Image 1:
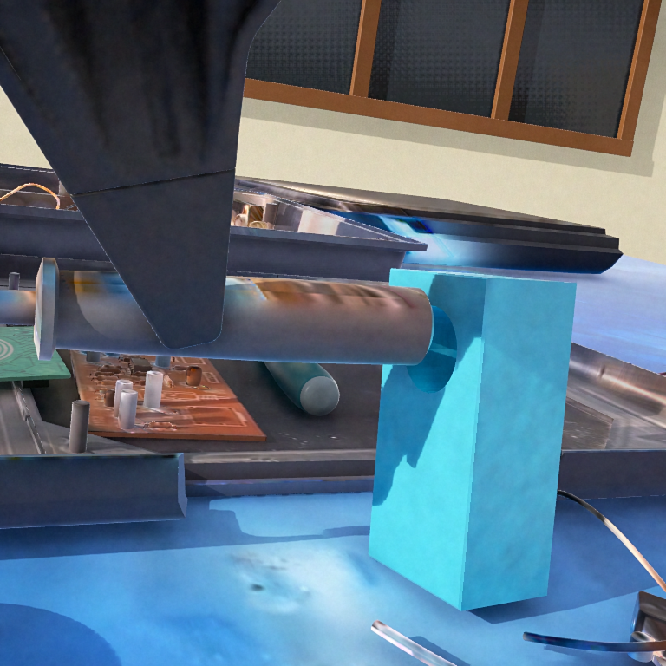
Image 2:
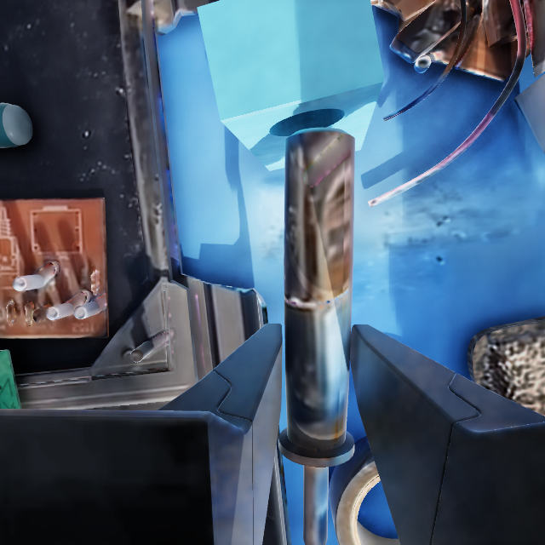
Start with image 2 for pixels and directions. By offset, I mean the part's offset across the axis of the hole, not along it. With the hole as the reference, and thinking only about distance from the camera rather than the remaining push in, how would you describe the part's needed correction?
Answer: Further from the camera
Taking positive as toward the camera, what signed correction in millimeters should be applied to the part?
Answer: -5 mm
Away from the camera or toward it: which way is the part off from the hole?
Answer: toward
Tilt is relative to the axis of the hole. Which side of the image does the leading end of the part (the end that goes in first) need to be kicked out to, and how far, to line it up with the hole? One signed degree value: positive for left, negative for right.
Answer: 12°
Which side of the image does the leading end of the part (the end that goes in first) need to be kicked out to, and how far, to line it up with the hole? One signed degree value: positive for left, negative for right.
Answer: 12°
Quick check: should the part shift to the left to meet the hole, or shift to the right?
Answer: It should shift to the left.
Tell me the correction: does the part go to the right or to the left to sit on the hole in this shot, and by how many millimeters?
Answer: To the left, 3 millimeters
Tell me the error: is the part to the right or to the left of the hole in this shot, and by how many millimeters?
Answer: To the right, 3 millimeters
